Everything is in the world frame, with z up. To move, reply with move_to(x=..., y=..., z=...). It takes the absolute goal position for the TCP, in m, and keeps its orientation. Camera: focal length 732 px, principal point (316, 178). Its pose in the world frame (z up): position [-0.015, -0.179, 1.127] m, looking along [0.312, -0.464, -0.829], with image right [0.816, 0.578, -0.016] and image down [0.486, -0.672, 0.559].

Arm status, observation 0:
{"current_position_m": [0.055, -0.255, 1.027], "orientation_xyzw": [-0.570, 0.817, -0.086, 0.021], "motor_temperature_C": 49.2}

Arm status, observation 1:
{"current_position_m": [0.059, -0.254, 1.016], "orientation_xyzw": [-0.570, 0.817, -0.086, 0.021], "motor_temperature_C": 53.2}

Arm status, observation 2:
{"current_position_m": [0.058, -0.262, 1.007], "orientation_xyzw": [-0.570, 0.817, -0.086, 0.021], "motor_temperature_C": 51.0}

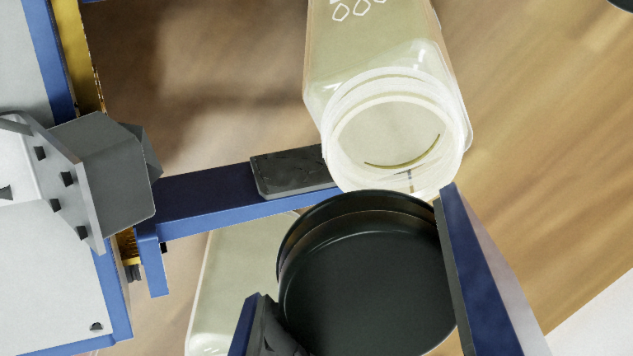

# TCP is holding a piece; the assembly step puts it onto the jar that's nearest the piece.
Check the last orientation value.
[-0.570, 0.817, -0.086, 0.021]
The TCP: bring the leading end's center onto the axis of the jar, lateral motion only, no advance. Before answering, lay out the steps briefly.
Now at [0.058, -0.262, 1.007]
Move by [0.003, 0.009, 0.000]
x: 0.058 + 0.003 = 0.061
y: -0.262 + 0.009 = -0.253
z: 1.007 + 0.000 = 1.007
Final answer: move_to(x=0.061, y=-0.253, z=1.007)
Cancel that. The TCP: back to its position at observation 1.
move_to(x=0.059, y=-0.254, z=1.016)
